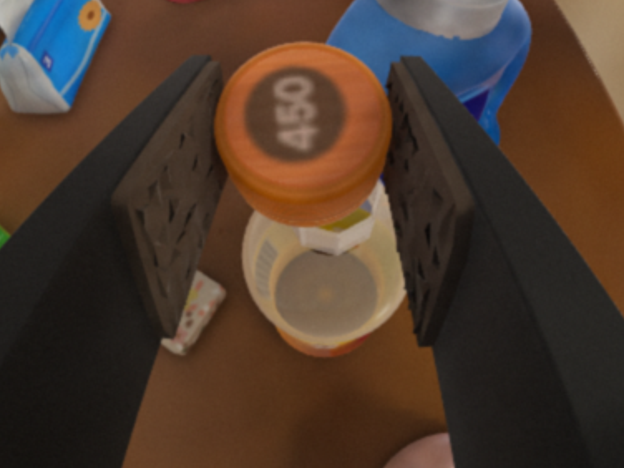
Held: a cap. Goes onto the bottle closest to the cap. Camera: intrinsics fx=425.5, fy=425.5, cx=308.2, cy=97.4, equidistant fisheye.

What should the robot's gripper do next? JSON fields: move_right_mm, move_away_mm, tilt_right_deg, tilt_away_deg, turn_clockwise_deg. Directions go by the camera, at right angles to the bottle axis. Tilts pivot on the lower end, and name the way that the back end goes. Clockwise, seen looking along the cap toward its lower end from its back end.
{"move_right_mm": 6.1, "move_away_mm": 2.2, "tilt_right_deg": 0, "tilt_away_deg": 9, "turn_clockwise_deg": 0}
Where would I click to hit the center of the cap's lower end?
(306, 152)
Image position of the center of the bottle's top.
(332, 190)
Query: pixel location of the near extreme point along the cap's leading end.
(305, 228)
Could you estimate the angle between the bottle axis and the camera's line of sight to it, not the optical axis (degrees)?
25
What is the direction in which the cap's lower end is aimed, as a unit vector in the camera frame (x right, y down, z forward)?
[0.03, 0.48, 0.88]
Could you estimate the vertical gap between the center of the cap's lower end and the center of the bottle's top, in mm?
23.6
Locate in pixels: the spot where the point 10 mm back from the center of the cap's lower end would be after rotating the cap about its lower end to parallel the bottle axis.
(304, 126)
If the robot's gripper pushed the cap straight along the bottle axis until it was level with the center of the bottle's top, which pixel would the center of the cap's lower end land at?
(308, 198)
